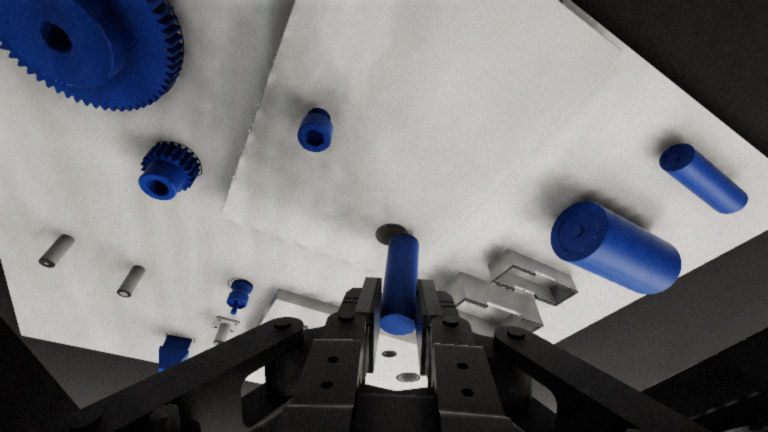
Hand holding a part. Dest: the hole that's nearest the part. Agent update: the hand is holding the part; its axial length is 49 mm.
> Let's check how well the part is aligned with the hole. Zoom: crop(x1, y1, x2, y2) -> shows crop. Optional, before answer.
crop(330, 210, 510, 390)
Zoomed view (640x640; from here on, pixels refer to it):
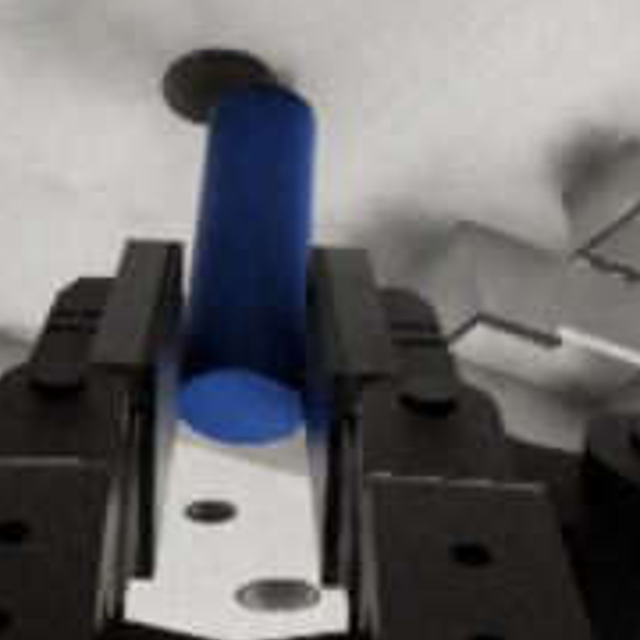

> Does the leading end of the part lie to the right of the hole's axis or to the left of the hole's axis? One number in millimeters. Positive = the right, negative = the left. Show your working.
Leading end at (262, 120), hole at (219, 89)
Gap along the axis ≈ 2.5 mm
Pushed straight in, it lands at (262, 108)
Its miss has a component of 42.3 px to the right
Scale that way ≈ 6.75 px/mm
Offset = 42.3 / 6.75 = 6.3 mm
So: 6.3

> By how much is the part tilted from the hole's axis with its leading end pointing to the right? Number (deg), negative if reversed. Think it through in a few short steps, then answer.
Leading end at (262, 120)
30 mm back along its center line: (249, 282)
If it were straight, that would be at (271, 291)
The difference has a component of 21.4 px to the left
At about 7.65 px/mm, that's 21.4 / 7.65 = 2.8 mm
Its tail end leans asin(2.8 / 30) = 5° that way, so its leading end points to the right
So: 5

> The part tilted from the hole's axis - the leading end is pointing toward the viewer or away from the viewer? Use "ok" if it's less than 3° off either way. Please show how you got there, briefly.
Leading end at (262, 120)
30 mm back along its center line: (249, 282)
If it were straight, that would be at (271, 291)
The difference has a component of 8.9 px toward the viewer
At about 4.42 px/mm, that's 8.9 / 4.42 = 2.0 mm
Its tail end leans asin(2.0 / 30) = 4° that way, so its leading end points away from the viewer
So: away

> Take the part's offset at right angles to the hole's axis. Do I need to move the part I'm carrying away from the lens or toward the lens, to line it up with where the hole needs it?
I need to move it toward the lens.

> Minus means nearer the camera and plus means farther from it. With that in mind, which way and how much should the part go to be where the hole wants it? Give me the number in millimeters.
-4.4 mm
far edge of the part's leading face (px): (263, 158)
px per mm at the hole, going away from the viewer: 4.7
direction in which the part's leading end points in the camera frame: [0.10, -0.64, 0.76]
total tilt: 7°
